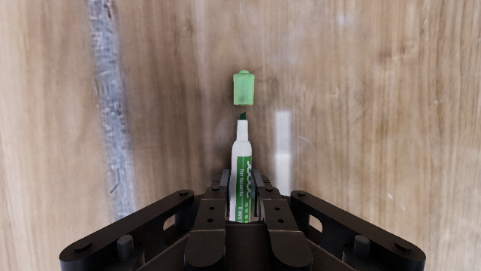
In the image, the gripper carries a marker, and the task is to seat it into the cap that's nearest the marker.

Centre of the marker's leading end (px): (243, 111)
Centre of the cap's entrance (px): (243, 104)
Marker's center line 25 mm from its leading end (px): (243, 142)
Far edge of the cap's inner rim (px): (243, 104)
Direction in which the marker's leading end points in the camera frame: [0.03, -1.00, -0.08]
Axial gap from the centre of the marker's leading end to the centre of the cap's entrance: 6.3 mm
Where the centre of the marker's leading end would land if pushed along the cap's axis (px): (244, 104)

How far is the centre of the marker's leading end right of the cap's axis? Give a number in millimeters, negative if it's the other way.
0.4

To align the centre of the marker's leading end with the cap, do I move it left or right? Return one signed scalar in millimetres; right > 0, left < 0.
-0.4
